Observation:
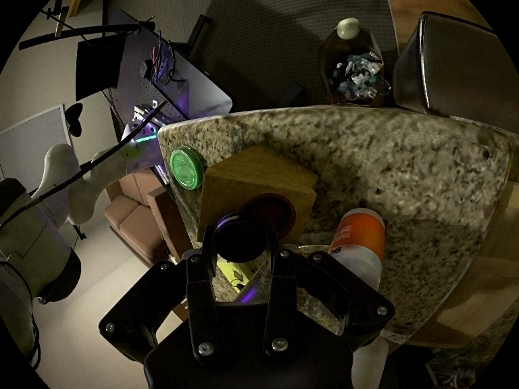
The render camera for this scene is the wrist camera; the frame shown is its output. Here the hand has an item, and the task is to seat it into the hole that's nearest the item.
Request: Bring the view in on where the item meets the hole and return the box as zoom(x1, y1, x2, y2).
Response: zoom(120, 150, 320, 350)
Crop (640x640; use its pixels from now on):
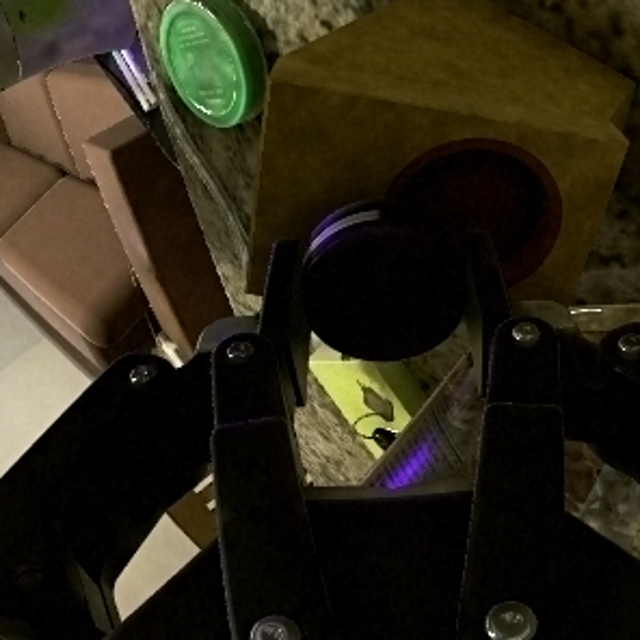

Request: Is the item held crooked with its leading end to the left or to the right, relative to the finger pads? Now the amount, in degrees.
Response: 0°

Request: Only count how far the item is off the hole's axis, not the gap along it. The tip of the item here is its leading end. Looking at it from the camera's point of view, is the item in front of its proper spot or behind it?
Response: behind

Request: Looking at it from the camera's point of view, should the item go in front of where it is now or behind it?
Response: front
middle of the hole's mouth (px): (472, 224)
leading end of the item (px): (382, 267)
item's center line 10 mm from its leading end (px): (383, 291)
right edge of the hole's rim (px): (551, 210)
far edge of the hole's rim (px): (479, 289)
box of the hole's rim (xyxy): [390, 149, 551, 290]
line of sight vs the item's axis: 34°
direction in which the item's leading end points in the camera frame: [-0.11, -0.39, 0.91]
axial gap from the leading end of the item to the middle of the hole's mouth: 6.3 mm
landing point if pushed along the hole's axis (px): (382, 253)
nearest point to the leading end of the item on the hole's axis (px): (475, 237)
